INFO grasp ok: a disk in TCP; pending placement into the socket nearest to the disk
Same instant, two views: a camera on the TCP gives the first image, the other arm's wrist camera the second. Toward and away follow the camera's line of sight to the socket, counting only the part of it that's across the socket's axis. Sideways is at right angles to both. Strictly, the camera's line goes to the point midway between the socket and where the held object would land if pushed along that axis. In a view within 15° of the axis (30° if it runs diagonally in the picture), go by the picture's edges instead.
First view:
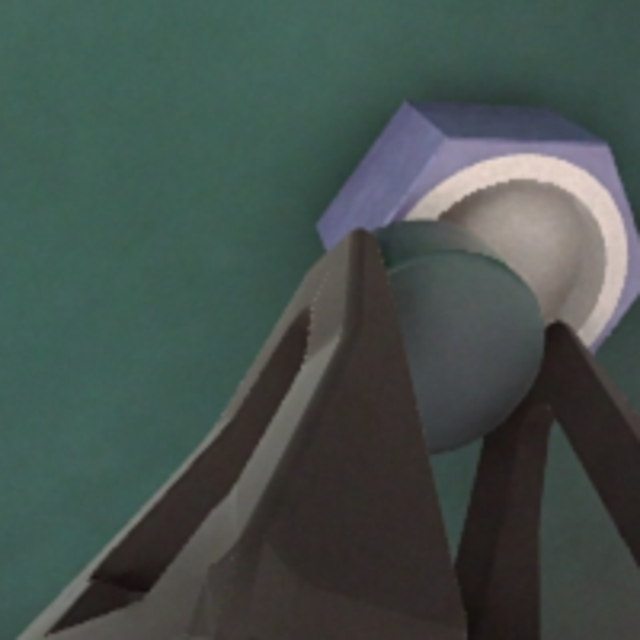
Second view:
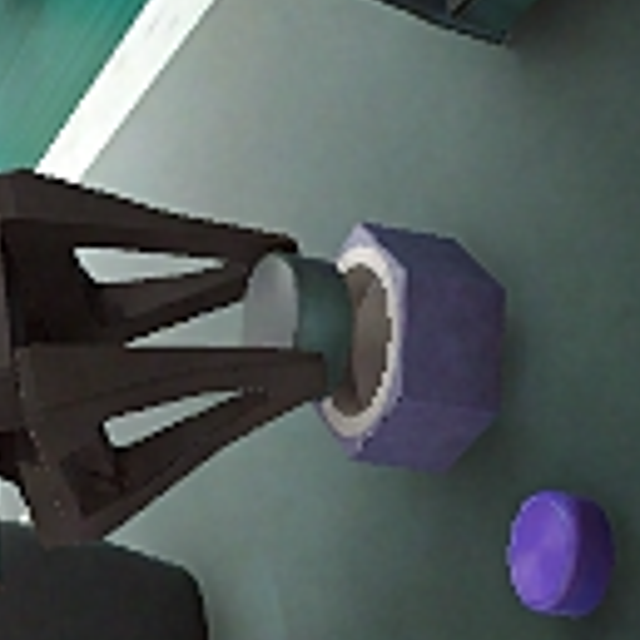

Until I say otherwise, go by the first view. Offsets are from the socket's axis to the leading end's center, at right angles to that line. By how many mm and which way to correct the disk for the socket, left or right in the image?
18 mm right
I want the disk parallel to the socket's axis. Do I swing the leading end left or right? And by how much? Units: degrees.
1° right
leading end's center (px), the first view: (410, 320)
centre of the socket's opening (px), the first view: (508, 283)
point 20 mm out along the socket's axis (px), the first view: (553, 335)
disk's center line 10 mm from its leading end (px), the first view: (426, 347)
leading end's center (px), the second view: (320, 331)
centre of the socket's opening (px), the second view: (354, 340)
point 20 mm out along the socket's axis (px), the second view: (282, 330)
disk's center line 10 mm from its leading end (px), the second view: (286, 326)
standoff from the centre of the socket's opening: 1 mm
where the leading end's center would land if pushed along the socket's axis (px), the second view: (324, 332)
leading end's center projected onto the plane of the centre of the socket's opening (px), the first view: (408, 317)
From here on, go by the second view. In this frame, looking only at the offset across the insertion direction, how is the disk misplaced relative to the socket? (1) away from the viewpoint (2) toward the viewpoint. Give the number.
1
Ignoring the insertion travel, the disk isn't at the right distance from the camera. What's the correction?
Bring it closer to the camera.
